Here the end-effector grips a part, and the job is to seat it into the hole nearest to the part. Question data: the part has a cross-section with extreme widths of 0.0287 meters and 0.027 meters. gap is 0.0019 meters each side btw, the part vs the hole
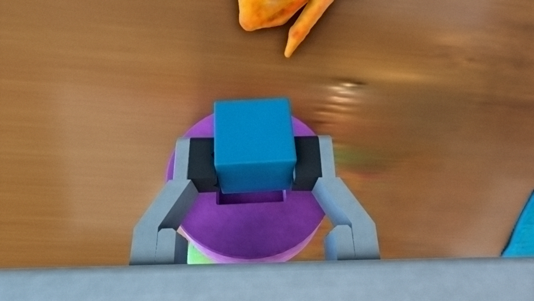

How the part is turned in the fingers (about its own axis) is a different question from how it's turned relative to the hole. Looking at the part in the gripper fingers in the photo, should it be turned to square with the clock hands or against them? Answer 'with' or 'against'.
with
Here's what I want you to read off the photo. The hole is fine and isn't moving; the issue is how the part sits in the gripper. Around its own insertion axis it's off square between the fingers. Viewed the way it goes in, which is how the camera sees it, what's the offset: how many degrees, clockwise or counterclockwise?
3 degrees counterclockwise
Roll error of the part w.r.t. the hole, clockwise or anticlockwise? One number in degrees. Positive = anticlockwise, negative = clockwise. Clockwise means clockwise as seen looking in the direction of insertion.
1
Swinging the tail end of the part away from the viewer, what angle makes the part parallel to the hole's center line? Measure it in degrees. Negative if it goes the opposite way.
1
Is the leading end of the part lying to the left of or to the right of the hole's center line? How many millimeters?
Right, 2.2 mm
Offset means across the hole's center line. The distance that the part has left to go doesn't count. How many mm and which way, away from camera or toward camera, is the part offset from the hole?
2.9 mm toward the camera.
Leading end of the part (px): [254, 163]
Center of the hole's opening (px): [250, 172]
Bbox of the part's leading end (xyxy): [221, 134, 290, 194]
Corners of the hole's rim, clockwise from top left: [216, 146], [281, 143], [286, 201], [215, 204]
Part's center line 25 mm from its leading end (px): [253, 134]
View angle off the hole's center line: 25°
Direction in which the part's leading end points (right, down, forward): [-0.02, 0.46, 0.89]
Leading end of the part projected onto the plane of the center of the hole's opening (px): [255, 178]
